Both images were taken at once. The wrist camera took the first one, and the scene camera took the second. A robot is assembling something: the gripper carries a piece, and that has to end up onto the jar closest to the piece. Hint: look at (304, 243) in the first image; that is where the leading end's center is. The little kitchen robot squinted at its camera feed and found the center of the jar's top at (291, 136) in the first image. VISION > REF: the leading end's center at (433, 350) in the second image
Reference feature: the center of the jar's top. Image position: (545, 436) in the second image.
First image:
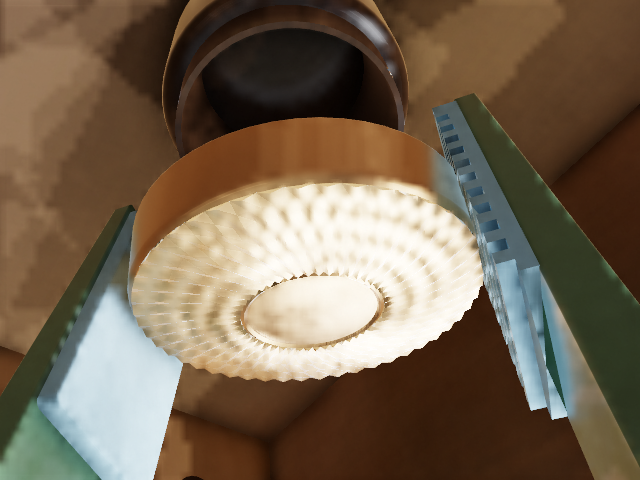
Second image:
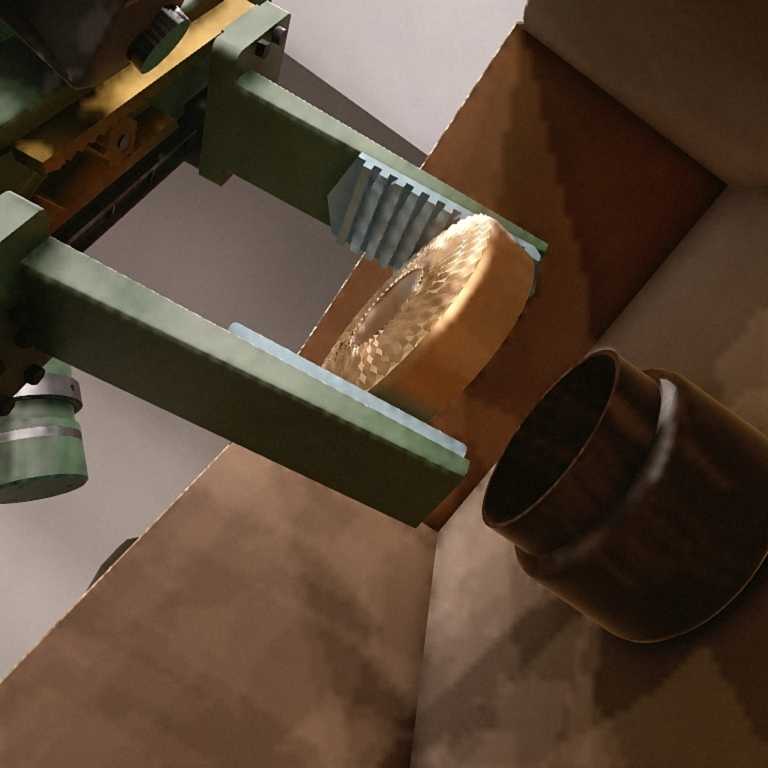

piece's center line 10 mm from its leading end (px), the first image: (310, 293)
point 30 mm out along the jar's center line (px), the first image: (302, 222)
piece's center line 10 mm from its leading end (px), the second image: (399, 319)
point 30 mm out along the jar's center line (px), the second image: (433, 358)
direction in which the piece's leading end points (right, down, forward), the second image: [0.73, 0.62, 0.29]
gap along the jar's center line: 31.4 mm
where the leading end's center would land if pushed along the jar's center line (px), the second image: (553, 433)
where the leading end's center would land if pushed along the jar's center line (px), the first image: (292, 151)
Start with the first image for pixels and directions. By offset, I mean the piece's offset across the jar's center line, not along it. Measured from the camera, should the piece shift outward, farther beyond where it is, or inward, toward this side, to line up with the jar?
Inward
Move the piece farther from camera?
No
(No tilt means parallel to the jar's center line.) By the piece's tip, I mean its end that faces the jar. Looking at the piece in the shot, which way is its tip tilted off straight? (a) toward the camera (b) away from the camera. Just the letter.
a
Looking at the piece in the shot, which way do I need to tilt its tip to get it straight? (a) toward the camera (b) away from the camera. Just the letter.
b
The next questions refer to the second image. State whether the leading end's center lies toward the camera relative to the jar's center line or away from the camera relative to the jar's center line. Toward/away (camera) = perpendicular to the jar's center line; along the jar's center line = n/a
toward
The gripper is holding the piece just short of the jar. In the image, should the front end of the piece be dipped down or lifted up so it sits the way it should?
up
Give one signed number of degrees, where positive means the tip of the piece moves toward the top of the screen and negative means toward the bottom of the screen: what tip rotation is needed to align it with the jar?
7
